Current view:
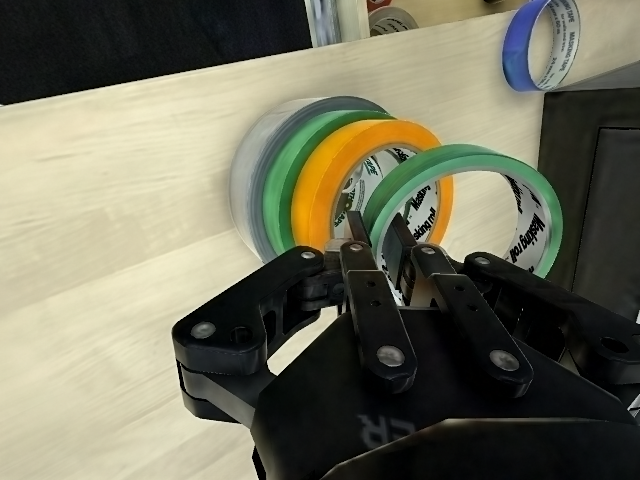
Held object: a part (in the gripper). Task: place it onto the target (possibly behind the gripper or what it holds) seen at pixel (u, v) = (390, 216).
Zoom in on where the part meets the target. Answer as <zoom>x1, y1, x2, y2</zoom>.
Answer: <zoom>240, 30, 580, 370</zoom>
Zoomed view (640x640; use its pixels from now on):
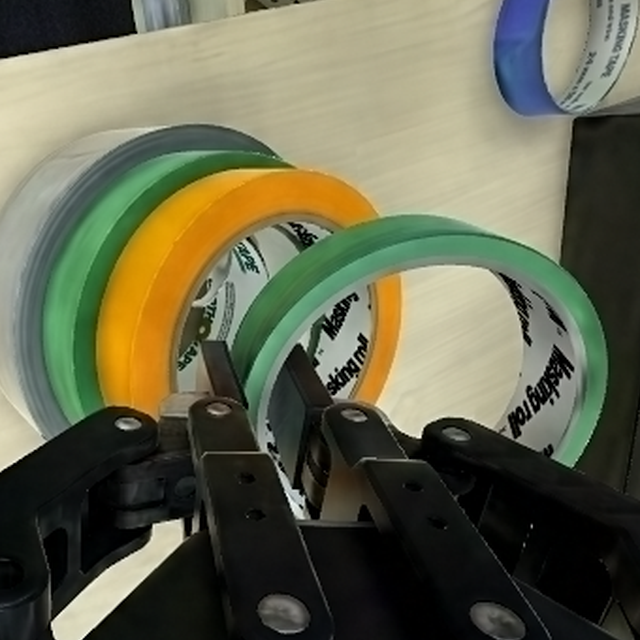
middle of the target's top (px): (282, 350)
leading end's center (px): (385, 378)
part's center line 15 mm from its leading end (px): (404, 400)
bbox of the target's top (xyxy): [129, 168, 402, 505]
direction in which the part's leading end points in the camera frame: [-0.02, -0.42, 0.91]
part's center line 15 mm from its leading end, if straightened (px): (429, 394)
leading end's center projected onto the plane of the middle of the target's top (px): (316, 352)
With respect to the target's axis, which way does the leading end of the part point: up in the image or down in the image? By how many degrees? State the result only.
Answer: 15° up
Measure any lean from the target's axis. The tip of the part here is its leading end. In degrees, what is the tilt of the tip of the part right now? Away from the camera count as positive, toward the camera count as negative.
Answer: +24°
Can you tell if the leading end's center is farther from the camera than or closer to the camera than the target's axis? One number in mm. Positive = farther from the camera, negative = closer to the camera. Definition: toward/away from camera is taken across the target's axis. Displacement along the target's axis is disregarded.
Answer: 14.1
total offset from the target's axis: 14.5 mm
